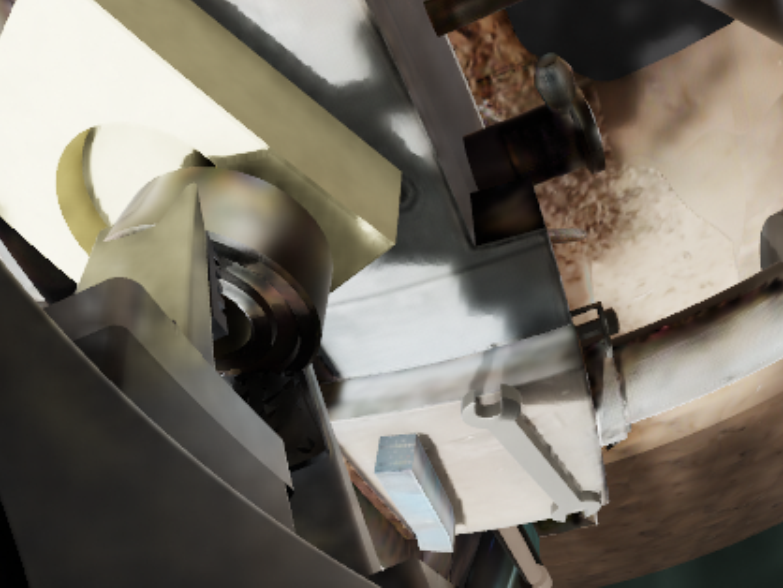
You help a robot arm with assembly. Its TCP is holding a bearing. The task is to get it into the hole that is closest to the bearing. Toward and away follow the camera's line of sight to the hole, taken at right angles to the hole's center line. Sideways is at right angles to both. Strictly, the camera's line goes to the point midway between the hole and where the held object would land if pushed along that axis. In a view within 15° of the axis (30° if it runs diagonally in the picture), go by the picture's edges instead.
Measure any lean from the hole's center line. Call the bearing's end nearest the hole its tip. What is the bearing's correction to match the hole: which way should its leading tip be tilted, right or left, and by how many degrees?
Right, 3 degrees
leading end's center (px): (224, 255)
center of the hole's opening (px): (147, 221)
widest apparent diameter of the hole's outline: 221 px
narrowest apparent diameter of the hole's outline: 152 px
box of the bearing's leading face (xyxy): [125, 164, 332, 327]
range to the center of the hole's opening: 13.5 cm
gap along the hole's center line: 3.1 mm
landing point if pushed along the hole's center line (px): (228, 247)
